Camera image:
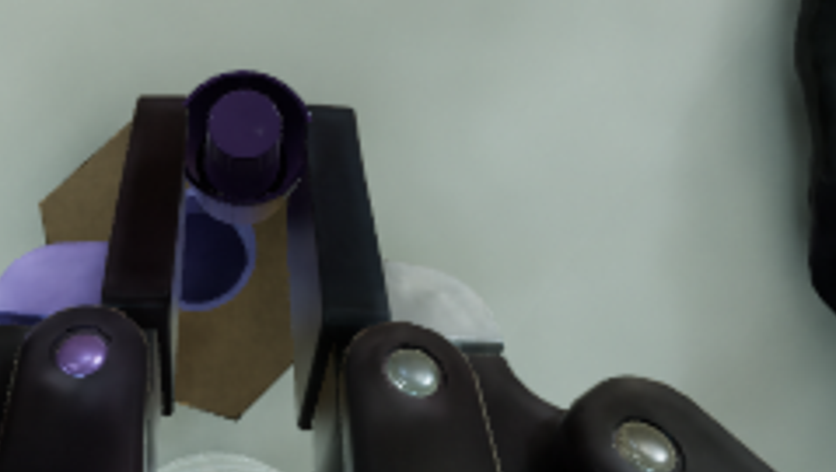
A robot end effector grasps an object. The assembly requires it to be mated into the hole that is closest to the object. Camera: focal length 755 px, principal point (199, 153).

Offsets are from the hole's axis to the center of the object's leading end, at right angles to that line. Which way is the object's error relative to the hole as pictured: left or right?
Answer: Right
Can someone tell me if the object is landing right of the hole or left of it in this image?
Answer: It's landing right of it.
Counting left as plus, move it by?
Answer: 8.0 mm
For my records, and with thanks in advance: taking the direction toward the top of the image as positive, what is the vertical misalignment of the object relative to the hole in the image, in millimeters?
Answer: +9.3 mm
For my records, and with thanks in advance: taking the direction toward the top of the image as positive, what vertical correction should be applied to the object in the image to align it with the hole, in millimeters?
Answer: -9.3 mm
